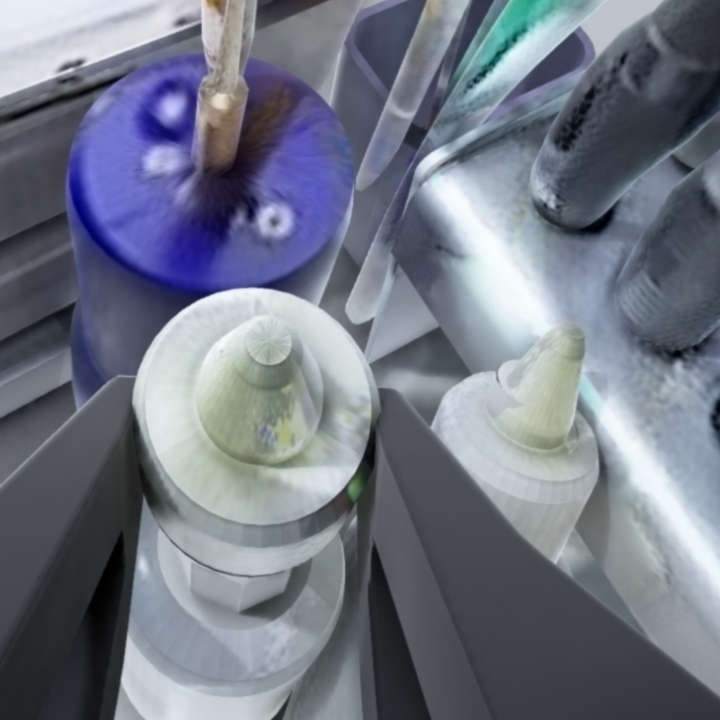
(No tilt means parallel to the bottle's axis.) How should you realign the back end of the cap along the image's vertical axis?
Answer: Tilt it up
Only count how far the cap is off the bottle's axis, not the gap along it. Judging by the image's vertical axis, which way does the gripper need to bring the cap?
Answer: Up
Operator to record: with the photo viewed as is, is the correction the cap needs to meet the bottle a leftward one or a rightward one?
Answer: Rightward
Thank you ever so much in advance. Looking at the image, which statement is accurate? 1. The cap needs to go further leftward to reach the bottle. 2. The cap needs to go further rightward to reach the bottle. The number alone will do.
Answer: 2
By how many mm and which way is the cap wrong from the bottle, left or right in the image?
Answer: 1.0 mm left
